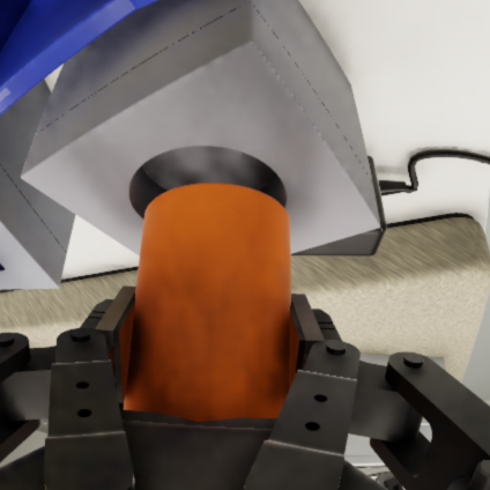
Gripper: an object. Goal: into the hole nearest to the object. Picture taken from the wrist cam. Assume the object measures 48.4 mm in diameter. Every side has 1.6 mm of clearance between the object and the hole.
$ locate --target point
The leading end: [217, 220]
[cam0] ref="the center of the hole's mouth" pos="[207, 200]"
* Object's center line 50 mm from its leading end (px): [209, 370]
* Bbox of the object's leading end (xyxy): [145, 181, 289, 251]
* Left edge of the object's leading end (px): [145, 217]
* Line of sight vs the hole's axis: 53 degrees
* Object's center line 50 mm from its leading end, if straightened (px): [209, 366]
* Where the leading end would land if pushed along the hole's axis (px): [217, 207]
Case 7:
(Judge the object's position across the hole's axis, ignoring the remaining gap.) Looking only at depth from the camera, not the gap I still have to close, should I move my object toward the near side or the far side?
Toward the near side.
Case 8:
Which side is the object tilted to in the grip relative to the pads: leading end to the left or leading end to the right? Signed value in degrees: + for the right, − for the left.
0
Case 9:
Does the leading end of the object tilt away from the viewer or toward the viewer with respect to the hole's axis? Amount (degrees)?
Toward, 7 degrees
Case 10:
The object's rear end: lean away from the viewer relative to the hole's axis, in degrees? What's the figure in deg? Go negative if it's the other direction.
7
